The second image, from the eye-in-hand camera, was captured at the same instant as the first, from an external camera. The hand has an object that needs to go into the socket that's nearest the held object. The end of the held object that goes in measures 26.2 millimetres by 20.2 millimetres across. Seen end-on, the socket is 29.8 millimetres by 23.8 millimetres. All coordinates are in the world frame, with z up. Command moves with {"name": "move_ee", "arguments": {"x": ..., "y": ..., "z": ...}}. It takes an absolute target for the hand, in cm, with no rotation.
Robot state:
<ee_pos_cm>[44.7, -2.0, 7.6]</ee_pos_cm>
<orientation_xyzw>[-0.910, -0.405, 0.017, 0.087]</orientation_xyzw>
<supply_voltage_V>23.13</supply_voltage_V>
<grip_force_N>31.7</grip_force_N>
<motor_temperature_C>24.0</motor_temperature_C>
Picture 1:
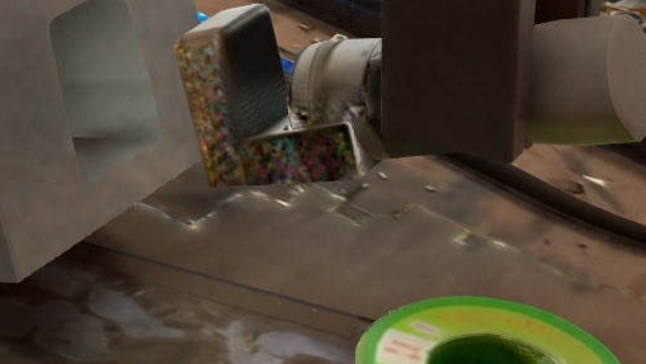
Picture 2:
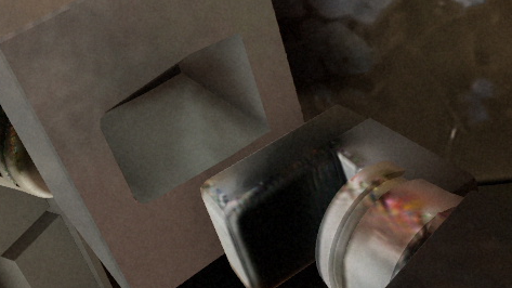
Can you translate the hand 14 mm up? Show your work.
Now at [44.7, -2.0, 7.6]
Move by [0.0, 0.0, 1.4]
x: 44.7 + 0.0 = 44.7
y: -2.0 + 0.0 = -2.0
z: 7.6 + 1.4 = 9.0
Final answer: {"name": "move_ee", "arguments": {"x": 44.7, "y": -2.0, "z": 9.0}}
